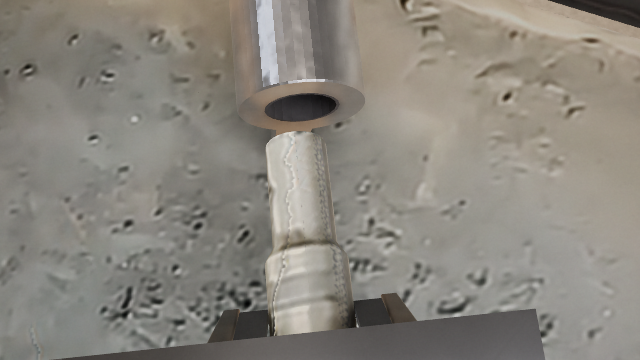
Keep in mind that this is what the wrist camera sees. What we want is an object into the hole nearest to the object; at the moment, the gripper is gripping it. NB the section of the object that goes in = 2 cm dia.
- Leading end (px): [295, 144]
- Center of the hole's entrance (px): [302, 108]
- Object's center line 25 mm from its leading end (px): [303, 223]
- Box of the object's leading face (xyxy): [265, 130, 325, 157]
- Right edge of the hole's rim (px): [336, 104]
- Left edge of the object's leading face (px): [265, 147]
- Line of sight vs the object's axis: 64°
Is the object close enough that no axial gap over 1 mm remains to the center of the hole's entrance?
No
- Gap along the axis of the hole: 11 mm
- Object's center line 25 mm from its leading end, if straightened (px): [303, 226]
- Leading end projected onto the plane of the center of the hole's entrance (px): [292, 109]
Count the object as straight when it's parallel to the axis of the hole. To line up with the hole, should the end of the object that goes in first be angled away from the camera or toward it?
toward
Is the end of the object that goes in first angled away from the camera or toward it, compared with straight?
away
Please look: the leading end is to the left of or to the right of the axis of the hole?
Left
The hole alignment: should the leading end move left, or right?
Right
